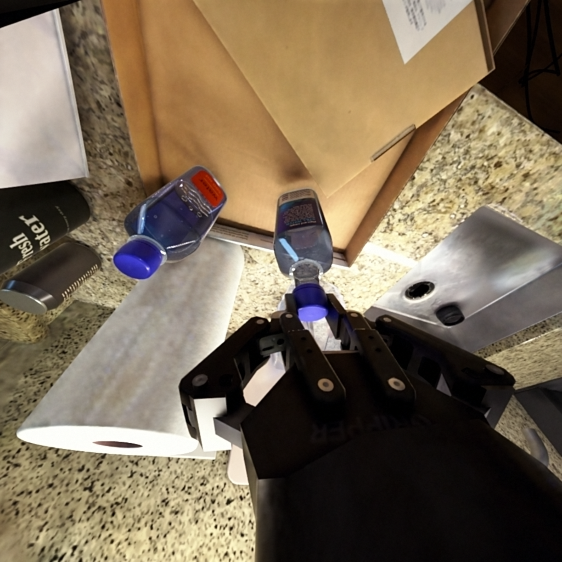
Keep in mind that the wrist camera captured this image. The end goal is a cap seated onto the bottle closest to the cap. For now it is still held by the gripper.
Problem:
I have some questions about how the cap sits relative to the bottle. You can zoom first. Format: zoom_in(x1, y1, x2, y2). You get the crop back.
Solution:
zoom_in(260, 250, 360, 350)
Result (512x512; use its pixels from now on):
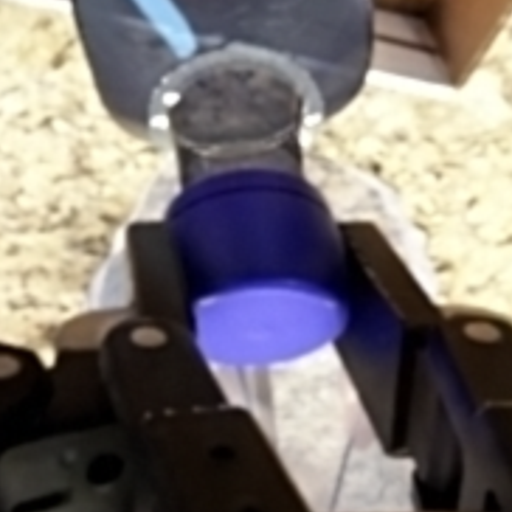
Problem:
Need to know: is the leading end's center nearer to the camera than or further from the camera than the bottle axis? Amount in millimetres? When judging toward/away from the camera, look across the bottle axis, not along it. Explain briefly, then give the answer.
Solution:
Leading end at (244, 217), bottle at (242, 189)
Gap along the axis ≈ 6.9 mm
Pushed straight on, it lands at (241, 189)
Its miss has a component of 0.6 px nearer to the camera
Scale that way ≈ 3.98 px/mm
Offset = 0.6 / 3.98 = 0.2 mm
Answer: nearer, 0.2 mm
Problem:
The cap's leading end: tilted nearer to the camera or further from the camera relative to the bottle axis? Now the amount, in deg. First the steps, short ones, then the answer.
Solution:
If it were straight, the cap would be seen about 47° from end-on
It's seen about 56° from end-on
Its back end leans 56 - 47 = 9° further from the camera, so its leading end points nearer to the camera
Answer: nearer, 9 deg
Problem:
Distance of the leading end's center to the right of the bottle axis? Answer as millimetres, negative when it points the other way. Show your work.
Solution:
Leading end at (244, 217), bottle at (242, 189)
Gap along the axis ≈ 6.9 mm
Pushed straight on, it lands at (241, 189)
Its miss has a component of 1.0 px to the left
Scale that way ≈ 5.69 px/mm
Offset = 1.0 / 5.69 = 0.2 mm
Answer: -0.2
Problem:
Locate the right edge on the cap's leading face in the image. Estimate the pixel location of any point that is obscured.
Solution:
(331, 208)
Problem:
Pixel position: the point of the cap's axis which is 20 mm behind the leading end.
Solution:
(257, 320)
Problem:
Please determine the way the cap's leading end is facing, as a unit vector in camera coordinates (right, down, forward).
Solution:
[-0.01, -0.78, 0.62]
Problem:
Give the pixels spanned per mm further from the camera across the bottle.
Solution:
4.0
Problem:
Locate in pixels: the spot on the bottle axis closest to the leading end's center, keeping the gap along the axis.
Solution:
(245, 217)
